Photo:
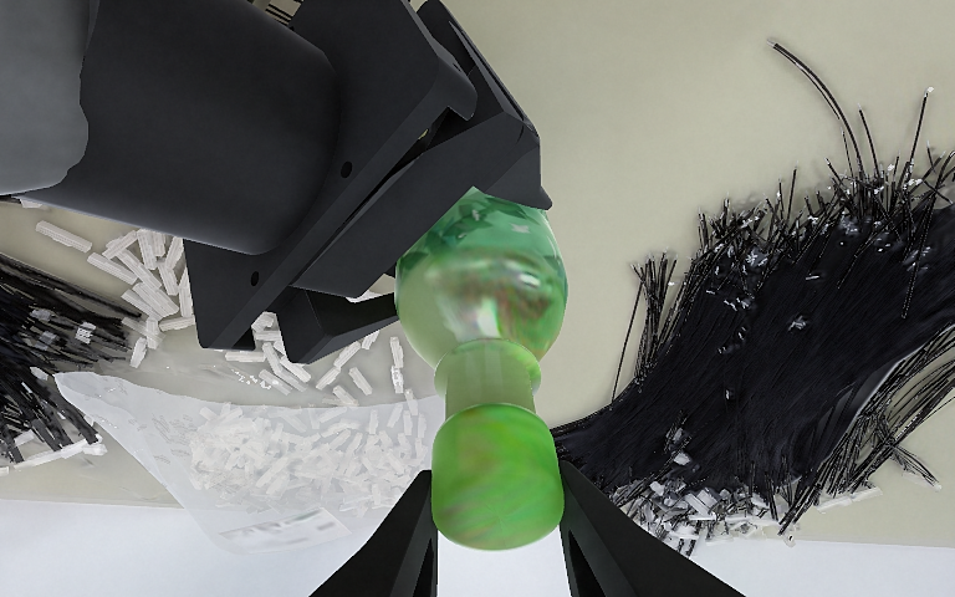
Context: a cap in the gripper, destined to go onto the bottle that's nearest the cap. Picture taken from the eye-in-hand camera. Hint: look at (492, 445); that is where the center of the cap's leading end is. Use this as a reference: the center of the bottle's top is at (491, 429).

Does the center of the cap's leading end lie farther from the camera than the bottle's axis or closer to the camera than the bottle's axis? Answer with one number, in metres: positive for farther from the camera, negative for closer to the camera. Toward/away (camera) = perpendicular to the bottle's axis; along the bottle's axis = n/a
-0.0007
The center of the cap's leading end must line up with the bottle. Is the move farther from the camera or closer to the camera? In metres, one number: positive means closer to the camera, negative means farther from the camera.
-0.0007
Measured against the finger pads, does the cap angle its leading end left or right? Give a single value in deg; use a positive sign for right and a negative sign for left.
0
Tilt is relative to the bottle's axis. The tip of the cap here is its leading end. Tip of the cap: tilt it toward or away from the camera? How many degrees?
Toward, 6°
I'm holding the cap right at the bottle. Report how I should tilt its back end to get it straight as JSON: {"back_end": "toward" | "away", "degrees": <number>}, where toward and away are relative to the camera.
{"back_end": "away", "degrees": 6}
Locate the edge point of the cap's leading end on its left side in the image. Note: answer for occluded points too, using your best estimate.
(432, 450)
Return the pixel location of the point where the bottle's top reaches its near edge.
(489, 397)
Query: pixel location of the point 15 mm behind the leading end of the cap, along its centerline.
(497, 498)
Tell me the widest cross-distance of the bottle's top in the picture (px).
93 px
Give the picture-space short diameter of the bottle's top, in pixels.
59 px
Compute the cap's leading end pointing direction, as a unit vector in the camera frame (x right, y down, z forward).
[-0.04, -0.51, 0.86]
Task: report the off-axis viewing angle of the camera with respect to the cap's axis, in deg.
49°
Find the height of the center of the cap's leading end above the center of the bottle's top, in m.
0.0056 m
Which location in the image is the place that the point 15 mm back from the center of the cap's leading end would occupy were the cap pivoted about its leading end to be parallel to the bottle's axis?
(496, 502)
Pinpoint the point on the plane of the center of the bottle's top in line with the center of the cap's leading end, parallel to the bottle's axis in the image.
(491, 427)
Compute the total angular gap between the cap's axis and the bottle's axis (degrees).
6°
